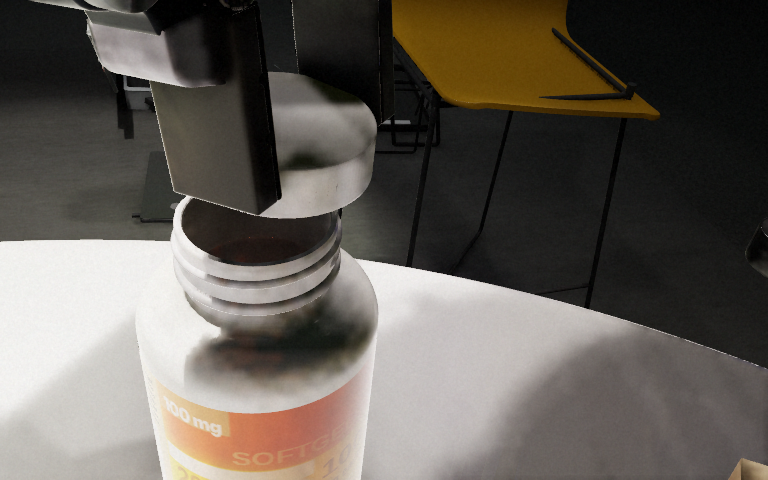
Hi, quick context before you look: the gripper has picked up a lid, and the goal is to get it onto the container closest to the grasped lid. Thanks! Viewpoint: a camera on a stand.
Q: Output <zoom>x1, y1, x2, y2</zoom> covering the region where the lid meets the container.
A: <zoom>40, 30, 420, 410</zoom>
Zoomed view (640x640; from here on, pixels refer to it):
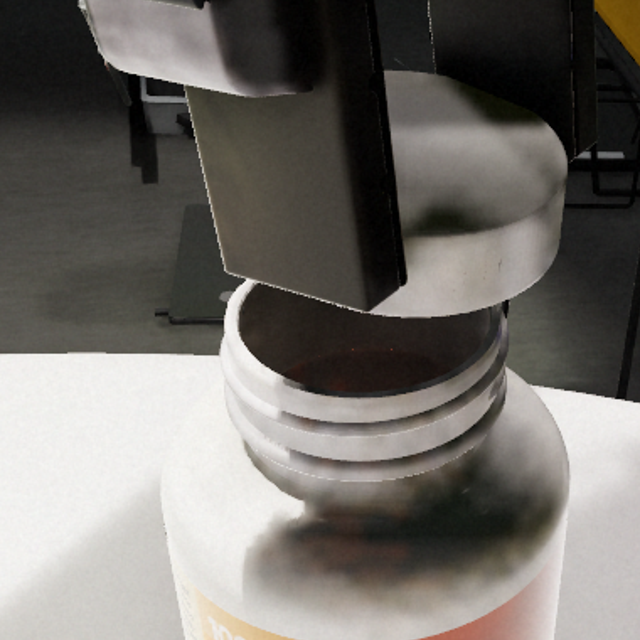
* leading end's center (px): (404, 221)
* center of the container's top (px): (364, 312)
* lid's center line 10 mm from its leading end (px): (408, 154)
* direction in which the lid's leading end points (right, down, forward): [-0.14, 0.77, 0.63]
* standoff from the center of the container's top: 9 mm
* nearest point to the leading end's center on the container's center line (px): (362, 250)
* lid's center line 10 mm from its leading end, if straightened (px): (404, 152)
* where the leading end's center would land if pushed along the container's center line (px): (404, 282)

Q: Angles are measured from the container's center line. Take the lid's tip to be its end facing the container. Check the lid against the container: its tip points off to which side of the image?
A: Left

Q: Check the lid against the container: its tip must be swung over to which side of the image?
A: Right

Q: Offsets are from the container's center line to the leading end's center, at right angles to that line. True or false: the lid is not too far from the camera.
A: False

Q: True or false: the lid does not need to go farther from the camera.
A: True

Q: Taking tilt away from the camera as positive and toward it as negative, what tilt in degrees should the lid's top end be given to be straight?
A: +2°

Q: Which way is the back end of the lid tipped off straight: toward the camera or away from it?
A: The back end is tipped toward the camera.

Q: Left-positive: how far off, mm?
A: -5 mm

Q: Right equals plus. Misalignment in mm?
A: 5 mm
